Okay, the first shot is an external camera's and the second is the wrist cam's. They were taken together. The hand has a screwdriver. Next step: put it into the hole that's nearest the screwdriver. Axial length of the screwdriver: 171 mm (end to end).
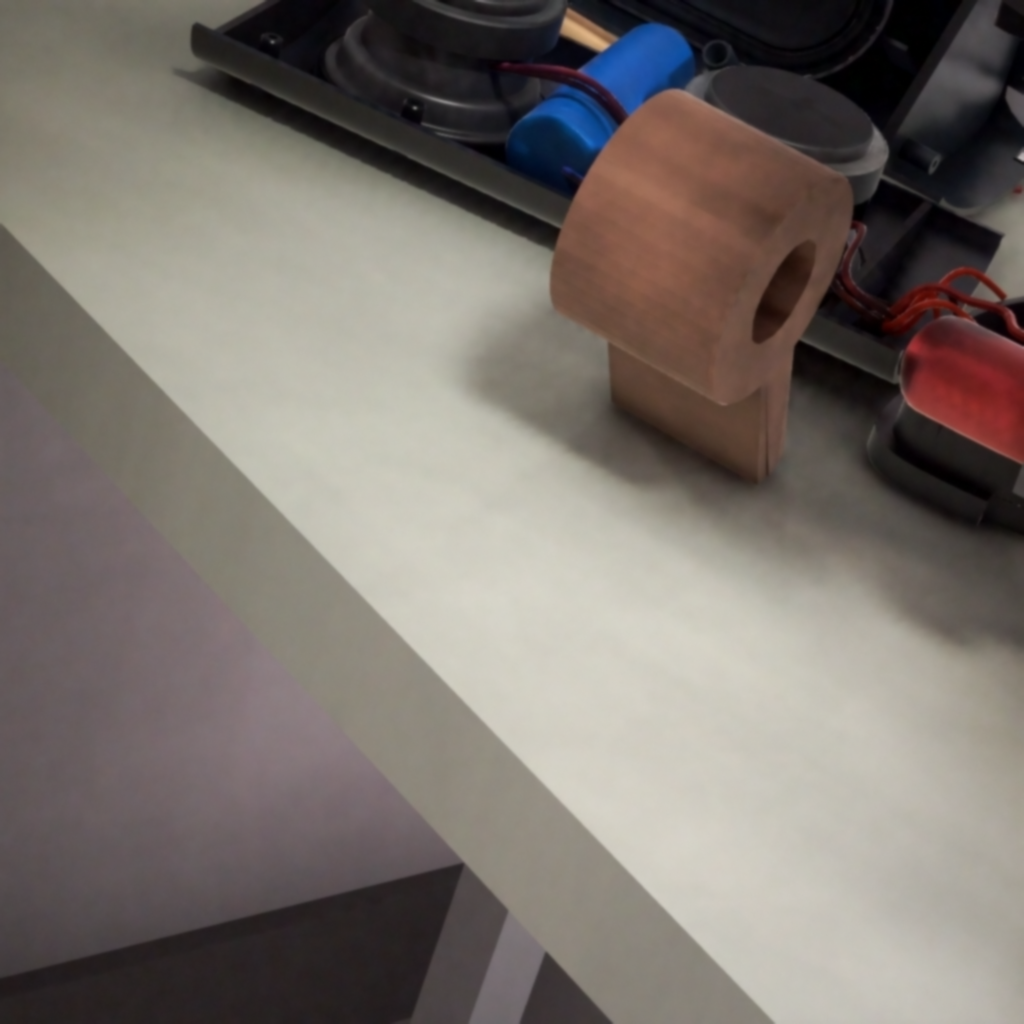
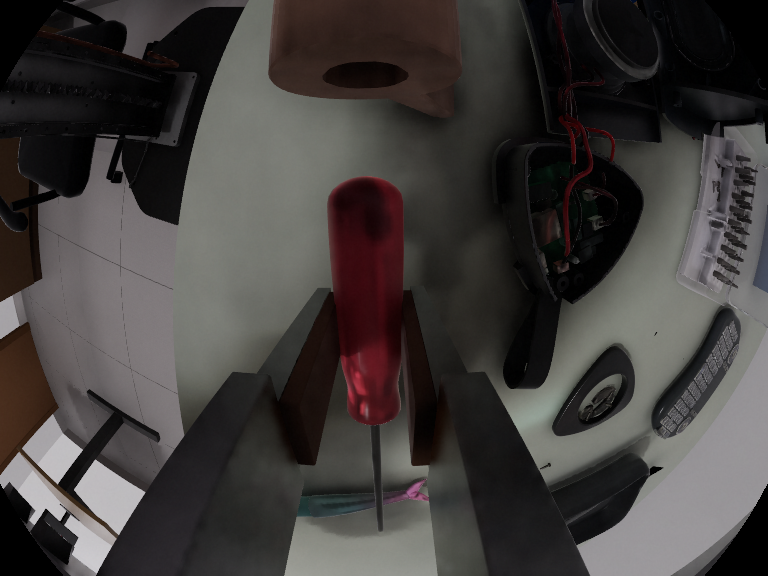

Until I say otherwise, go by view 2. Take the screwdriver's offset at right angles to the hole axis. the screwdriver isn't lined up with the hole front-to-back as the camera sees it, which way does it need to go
back, away from the camera

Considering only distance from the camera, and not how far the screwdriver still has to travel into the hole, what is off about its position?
It is too close to the camera
